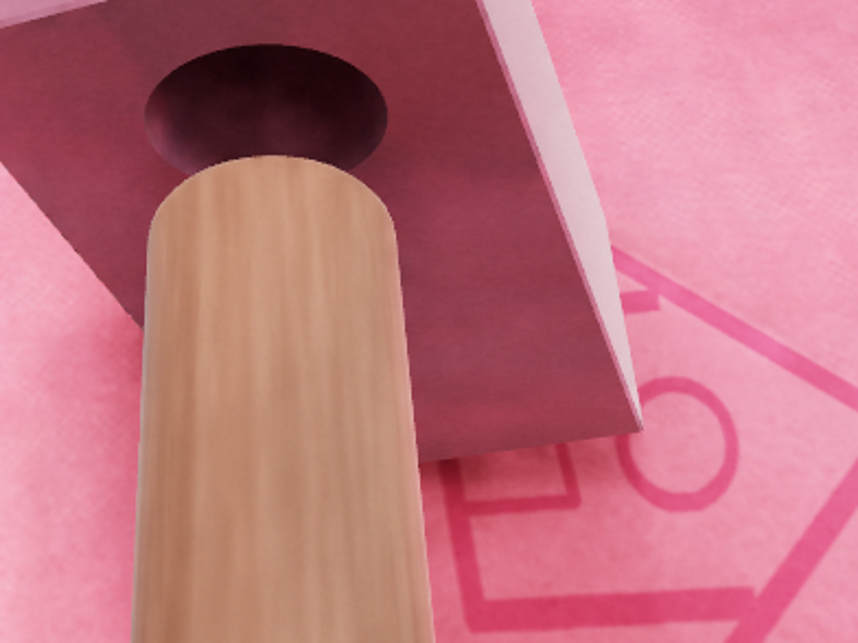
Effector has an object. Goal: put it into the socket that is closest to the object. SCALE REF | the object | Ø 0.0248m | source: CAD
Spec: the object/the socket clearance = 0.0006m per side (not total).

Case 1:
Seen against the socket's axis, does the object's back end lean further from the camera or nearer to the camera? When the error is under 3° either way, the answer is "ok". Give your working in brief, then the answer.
If it were straight, the object would be seen about 57° from end-on
It's seen about 52° from end-on
Its back end leans 57 - 52 = 5° nearer to the camera, so its leading end points further from the camera
Answer: nearer
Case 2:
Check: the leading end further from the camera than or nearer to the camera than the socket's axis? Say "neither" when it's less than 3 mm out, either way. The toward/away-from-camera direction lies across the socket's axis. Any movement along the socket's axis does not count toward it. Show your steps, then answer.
Leading end at (270, 222), socket at (265, 122)
Gap along the axis ≈ 12.4 mm
Pushed straight in, it lands at (268, 125)
Its miss has a component of 3.0 px further from the camera
Scale that way ≈ 5.62 px/mm
Offset = 3.0 / 5.62 = 0.5 mm
Answer: neither
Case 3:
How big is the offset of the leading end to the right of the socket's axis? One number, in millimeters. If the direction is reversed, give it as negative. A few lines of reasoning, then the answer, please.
Leading end at (270, 222), socket at (265, 122)
Gap along the axis ≈ 12.4 mm
Pushed straight in, it lands at (268, 125)
Its miss has a component of 3.6 px to the right
Scale that way ≈ 9.37 px/mm
Offset = 3.6 / 9.37 = 0.4 mm
Answer: 0.4
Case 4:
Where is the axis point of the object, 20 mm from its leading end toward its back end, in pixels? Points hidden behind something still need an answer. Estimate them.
(275, 393)
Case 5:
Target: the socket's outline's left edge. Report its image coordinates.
(143, 124)
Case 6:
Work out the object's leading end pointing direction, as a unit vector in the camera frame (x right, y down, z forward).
[0.04, -0.72, 0.69]
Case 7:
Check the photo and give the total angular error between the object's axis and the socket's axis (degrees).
5
